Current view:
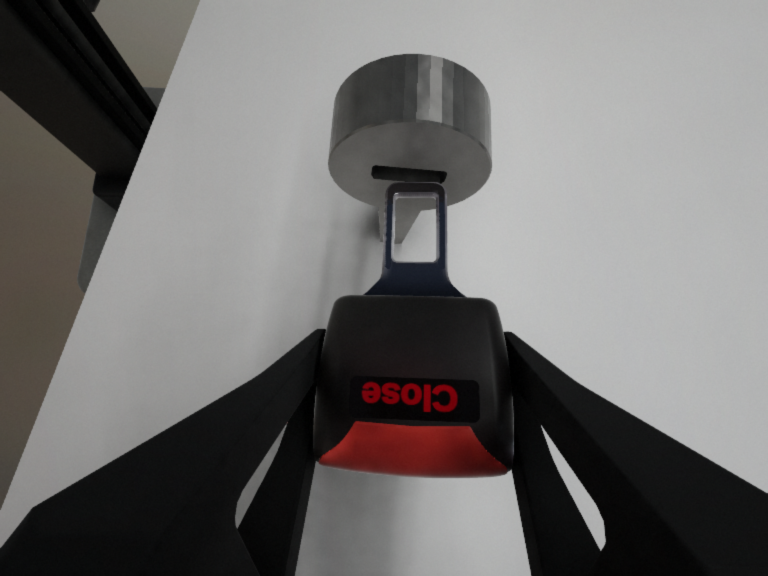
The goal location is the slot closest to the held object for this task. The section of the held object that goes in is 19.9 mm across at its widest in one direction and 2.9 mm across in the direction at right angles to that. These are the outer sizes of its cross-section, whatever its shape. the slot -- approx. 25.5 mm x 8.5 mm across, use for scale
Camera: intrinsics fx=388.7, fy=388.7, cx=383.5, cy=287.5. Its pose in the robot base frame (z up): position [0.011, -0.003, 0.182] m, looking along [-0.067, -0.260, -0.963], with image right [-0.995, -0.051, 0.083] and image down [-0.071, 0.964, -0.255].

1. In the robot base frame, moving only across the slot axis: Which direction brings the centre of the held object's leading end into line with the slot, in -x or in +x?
+x
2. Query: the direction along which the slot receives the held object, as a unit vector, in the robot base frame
[0.00, -1.00, 0.00]
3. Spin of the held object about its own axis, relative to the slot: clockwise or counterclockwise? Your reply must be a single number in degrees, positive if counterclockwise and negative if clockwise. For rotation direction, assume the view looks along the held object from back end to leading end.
8
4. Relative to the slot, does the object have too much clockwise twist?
No.
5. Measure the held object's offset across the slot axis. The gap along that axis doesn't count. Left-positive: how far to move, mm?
2.6 mm
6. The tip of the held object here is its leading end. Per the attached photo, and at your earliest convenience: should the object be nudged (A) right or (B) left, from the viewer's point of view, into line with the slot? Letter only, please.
B
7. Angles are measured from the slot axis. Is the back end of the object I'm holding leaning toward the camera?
Yes.
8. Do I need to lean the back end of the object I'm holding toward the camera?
No.
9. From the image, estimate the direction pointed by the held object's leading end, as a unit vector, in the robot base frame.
[0.01, -1.00, -0.05]
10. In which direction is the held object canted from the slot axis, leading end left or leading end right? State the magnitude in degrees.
left, 1 degree
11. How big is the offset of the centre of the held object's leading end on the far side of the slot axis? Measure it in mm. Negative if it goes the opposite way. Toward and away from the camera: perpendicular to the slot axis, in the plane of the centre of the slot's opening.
-3.5
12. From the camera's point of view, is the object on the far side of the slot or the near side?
The near side
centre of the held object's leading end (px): (416, 183)
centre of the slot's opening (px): (408, 175)
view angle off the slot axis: 59 degrees
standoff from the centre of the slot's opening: 5.1 mm
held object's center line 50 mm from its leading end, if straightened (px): (411, 334)
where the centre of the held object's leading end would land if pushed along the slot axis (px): (416, 169)
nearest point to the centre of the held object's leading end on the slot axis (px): (408, 188)
